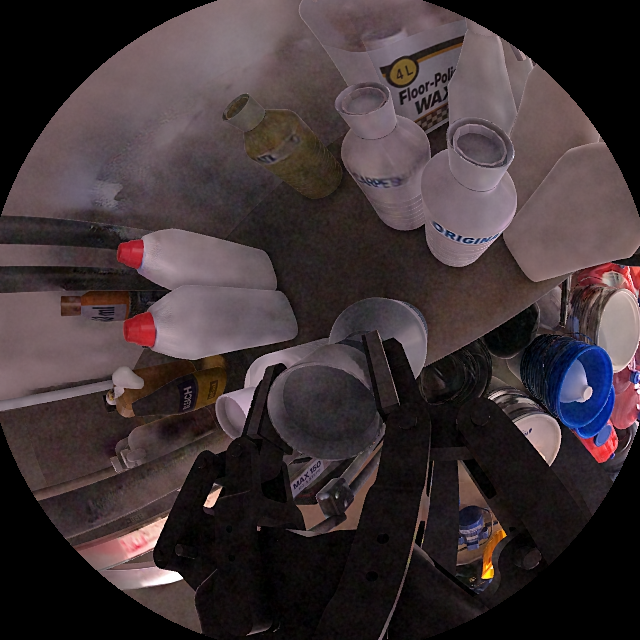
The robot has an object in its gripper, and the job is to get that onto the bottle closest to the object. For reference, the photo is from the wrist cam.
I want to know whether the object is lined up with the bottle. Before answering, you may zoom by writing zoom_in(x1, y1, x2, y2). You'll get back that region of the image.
zoom_in(250, 300, 390, 440)
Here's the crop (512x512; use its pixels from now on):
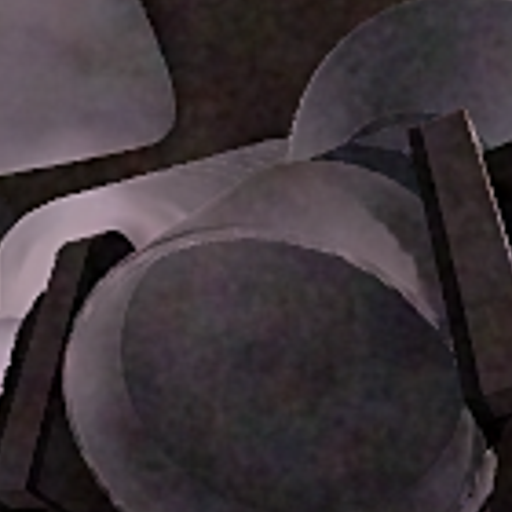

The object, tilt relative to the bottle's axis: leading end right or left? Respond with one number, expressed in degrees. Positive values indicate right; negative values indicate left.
-12.5

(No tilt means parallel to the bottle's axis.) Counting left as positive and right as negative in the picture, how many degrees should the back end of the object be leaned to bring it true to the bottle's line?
12.5°

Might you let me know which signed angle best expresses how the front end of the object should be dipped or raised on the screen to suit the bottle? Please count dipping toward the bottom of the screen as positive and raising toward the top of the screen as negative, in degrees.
+5.2°

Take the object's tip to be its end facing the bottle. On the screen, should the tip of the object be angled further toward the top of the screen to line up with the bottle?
No

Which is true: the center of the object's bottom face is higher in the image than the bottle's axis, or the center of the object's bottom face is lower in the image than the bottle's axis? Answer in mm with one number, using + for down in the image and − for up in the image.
0.3

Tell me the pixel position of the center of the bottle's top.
(364, 250)

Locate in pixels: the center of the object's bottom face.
(322, 298)

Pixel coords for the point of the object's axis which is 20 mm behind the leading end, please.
(290, 370)

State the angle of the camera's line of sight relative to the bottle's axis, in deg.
24.5

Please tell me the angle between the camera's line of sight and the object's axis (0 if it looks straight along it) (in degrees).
25.8

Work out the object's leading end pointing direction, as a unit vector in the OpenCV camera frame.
[0.24, -0.15, 0.96]

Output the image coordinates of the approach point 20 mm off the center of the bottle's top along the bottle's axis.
(314, 286)

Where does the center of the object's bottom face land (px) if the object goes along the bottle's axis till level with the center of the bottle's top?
(379, 253)

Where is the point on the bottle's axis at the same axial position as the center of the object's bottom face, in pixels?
(304, 293)

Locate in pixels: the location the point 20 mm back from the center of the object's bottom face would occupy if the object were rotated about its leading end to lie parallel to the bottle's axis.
(252, 350)
